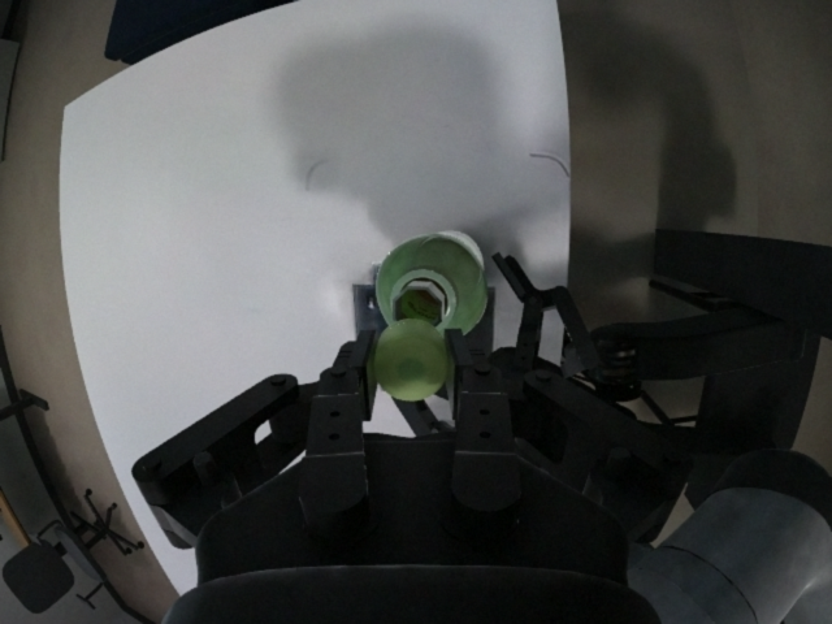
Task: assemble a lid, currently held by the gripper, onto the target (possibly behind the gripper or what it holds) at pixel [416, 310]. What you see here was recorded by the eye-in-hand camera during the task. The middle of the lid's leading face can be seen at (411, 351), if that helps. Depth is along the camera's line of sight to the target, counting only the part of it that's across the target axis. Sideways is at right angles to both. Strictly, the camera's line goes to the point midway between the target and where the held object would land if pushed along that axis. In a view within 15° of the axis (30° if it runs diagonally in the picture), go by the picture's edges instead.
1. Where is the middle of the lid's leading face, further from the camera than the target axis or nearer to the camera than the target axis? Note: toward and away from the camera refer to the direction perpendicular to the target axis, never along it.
Further
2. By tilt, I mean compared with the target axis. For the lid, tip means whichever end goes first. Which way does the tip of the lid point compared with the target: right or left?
Left
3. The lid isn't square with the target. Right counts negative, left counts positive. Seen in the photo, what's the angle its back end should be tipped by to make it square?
10°
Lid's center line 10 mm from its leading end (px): (411, 361)
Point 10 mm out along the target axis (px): (413, 316)
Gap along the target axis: 14 mm
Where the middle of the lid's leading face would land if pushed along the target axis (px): (416, 341)
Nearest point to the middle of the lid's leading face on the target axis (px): (411, 318)
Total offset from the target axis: 14 mm
